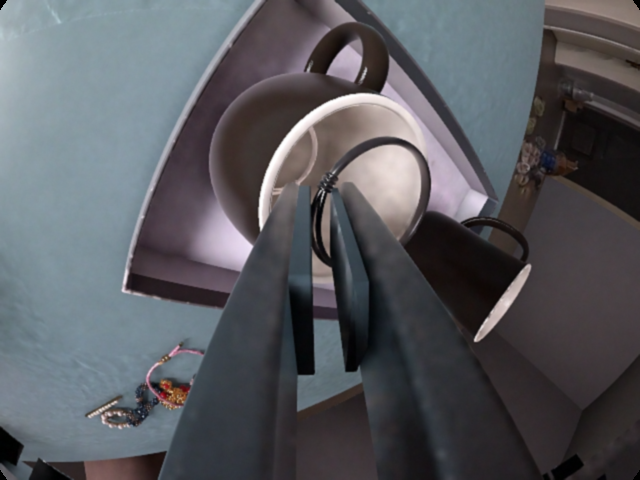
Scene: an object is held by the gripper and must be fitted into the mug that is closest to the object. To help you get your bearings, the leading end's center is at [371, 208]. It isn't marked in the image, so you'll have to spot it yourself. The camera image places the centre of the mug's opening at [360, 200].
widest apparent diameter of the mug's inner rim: 186 px
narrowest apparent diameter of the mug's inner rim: 137 px
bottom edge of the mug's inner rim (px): [310, 276]
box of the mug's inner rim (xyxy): [269, 104, 424, 278]
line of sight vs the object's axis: 47.8°
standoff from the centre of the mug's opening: 9 mm
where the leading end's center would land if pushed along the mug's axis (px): [354, 197]
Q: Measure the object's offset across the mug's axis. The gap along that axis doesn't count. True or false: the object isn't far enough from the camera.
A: True
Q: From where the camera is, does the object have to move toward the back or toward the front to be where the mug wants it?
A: back
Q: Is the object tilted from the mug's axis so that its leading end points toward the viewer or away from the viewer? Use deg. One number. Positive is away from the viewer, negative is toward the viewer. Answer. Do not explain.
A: 1.0
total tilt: 1.0°
